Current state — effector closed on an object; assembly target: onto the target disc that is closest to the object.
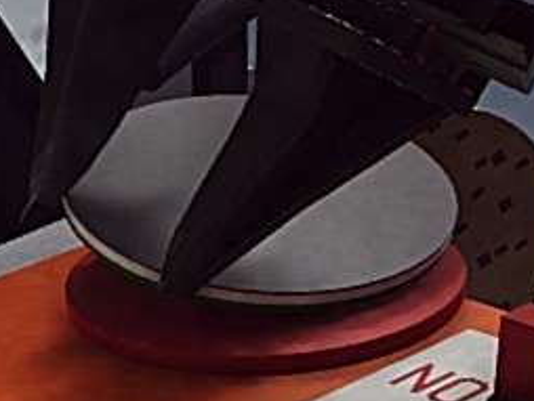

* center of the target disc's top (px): (259, 271)
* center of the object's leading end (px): (253, 202)
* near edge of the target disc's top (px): (259, 356)
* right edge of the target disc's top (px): (466, 262)
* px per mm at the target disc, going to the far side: 1.3
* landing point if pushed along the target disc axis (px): (253, 251)
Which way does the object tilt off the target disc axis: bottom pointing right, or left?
left
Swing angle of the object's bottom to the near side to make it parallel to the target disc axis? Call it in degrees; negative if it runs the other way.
10
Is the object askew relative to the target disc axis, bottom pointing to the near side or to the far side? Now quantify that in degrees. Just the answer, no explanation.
10° to the far side
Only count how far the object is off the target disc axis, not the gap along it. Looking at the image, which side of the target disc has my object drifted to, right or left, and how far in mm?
Left, 1.5 mm
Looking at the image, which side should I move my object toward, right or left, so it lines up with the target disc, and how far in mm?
Right, 1.5 mm
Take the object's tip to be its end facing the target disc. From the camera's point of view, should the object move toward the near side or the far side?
Toward the near side.
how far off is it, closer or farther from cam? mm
farther, 15.7 mm
